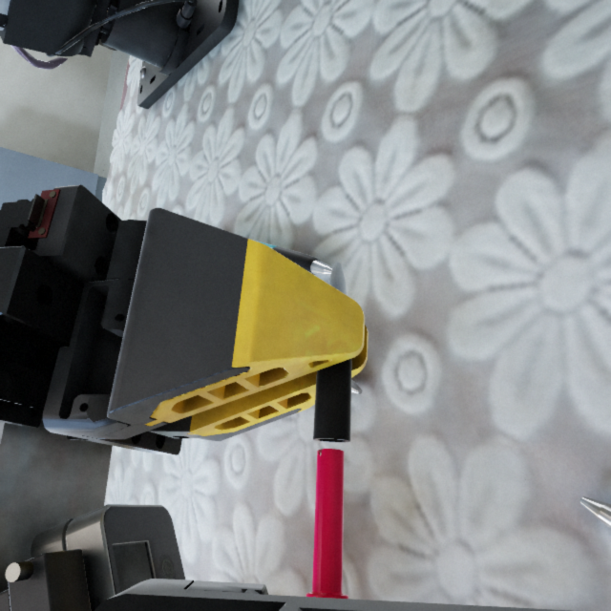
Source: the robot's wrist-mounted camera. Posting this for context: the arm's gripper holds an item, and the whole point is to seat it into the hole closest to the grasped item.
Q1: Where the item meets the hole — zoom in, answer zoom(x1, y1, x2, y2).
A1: zoom(260, 410, 410, 560)
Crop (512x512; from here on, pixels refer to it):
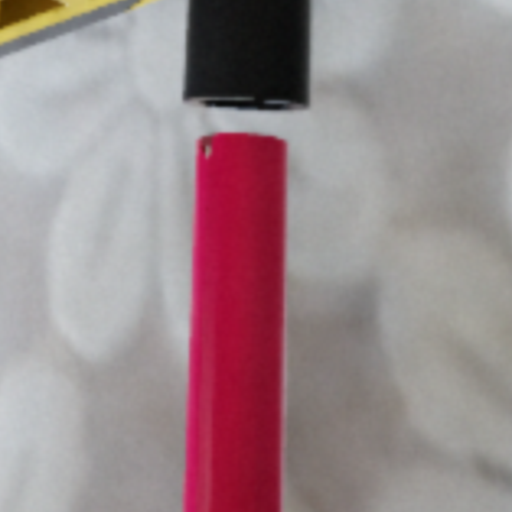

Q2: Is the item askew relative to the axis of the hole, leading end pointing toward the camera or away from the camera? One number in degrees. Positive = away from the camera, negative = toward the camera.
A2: 7

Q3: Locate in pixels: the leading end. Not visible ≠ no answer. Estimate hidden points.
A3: (242, 142)

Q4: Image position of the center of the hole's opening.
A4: (246, 105)

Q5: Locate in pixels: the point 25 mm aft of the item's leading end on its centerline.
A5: (234, 476)

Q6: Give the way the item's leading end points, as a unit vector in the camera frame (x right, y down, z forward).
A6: [0.05, -0.89, 0.46]

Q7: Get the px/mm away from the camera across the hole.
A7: 1.2

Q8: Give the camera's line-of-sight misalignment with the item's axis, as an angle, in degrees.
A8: 79°

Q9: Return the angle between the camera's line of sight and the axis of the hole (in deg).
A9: 84°

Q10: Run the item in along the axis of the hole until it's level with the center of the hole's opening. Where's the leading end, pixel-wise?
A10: (243, 104)
